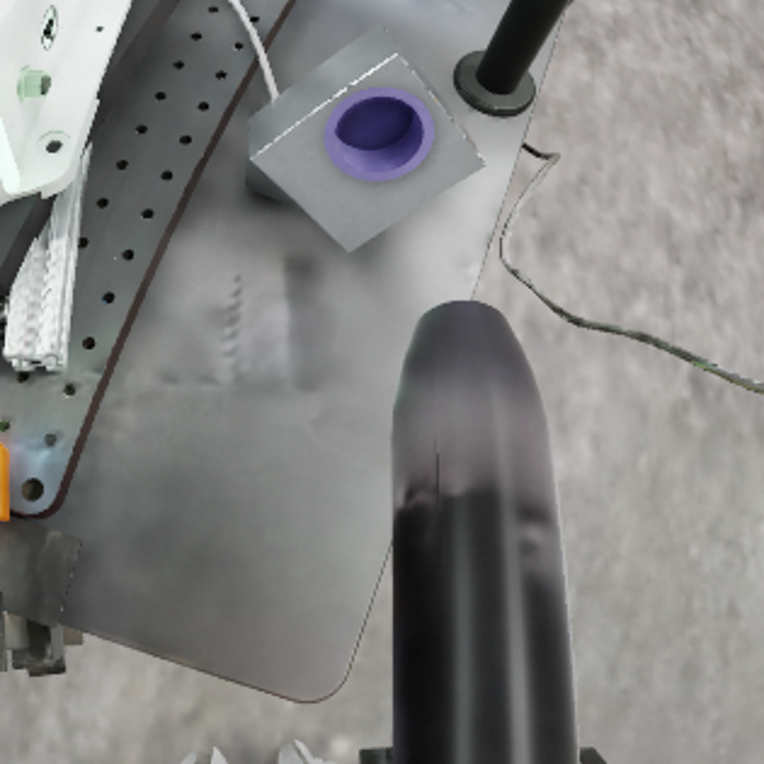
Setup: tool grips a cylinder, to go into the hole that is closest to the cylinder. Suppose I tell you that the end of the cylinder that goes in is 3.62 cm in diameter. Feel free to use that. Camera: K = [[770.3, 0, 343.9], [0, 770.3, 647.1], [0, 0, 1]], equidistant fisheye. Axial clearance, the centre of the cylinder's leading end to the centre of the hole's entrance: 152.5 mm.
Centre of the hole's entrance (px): (379, 135)
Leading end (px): (461, 327)
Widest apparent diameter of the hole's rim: 89 px
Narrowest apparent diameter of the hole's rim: 75 px
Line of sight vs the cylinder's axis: 50°
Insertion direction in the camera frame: [-0.11, -0.88, 0.46]
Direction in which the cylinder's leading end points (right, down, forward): [0.02, -0.96, 0.29]
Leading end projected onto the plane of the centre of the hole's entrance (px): (379, 109)
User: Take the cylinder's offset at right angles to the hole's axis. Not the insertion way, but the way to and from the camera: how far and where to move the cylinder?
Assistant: 12.1 mm farther from the camera
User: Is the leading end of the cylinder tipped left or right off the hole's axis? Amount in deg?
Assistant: 10° right
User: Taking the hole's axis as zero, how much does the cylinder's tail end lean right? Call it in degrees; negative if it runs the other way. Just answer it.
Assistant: -10
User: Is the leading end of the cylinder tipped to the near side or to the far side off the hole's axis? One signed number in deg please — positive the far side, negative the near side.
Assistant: -8
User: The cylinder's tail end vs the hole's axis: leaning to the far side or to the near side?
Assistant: Far side
